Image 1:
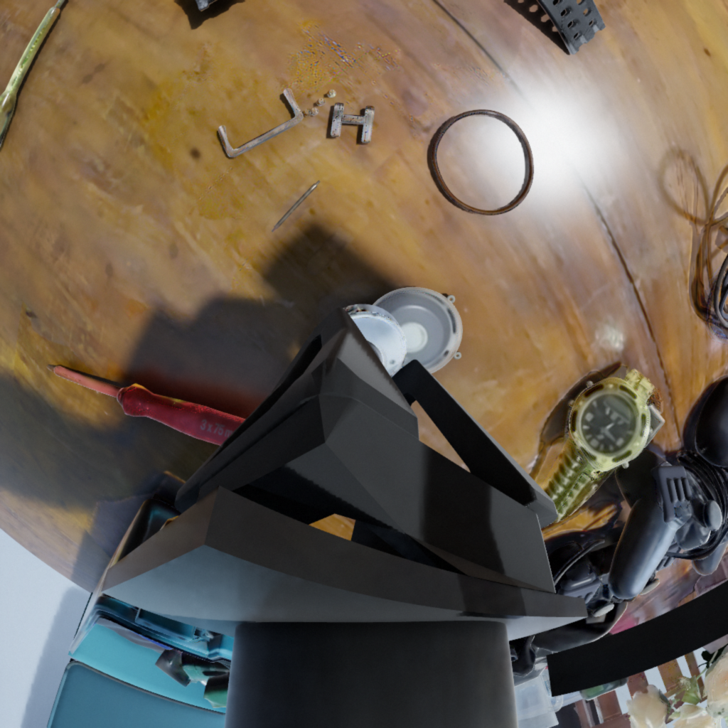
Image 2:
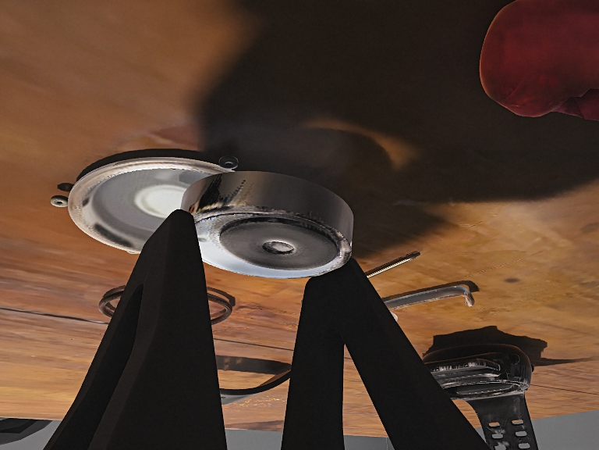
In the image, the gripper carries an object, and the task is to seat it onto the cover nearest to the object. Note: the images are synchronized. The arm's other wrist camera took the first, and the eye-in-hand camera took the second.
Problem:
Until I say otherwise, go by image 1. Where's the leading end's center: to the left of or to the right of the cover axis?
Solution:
left
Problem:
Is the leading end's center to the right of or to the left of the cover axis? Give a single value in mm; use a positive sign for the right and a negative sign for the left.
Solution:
-20.5
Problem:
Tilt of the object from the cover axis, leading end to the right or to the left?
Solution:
left
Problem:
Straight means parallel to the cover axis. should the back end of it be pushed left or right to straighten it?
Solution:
left
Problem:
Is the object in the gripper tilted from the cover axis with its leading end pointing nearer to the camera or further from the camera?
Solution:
nearer
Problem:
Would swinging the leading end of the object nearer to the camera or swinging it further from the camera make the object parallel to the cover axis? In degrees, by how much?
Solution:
further, 4°
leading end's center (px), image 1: (359, 345)
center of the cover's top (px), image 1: (410, 339)
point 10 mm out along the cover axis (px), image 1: (413, 350)
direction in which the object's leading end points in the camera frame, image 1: [-0.16, -0.51, 0.84]
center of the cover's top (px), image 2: (170, 207)
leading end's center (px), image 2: (267, 214)
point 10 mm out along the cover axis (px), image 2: (168, 252)
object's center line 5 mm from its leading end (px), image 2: (264, 236)
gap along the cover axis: 3.9 mm
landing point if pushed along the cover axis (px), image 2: (267, 197)
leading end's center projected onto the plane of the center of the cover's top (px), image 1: (359, 340)
